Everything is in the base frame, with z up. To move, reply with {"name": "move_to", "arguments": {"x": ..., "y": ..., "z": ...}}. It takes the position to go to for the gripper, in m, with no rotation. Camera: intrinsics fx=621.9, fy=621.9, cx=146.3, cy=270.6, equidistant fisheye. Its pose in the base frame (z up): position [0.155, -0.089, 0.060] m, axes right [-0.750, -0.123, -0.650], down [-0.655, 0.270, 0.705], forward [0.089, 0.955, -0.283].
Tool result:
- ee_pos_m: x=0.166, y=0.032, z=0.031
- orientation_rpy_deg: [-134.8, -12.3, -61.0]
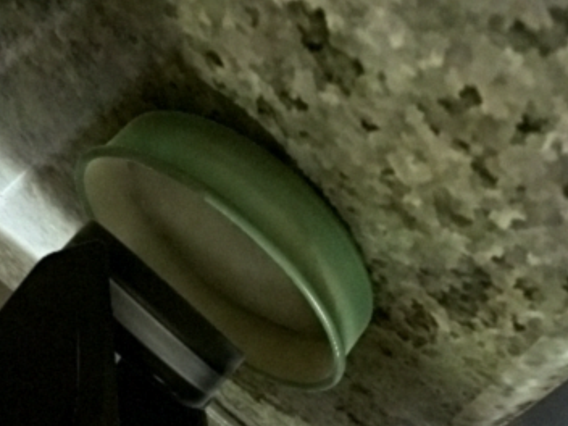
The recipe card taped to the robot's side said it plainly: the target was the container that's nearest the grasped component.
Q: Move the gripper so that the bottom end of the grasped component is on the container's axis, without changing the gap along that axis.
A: {"name": "move_to", "arguments": {"x": 0.163, "y": 0.045, "z": 0.031}}
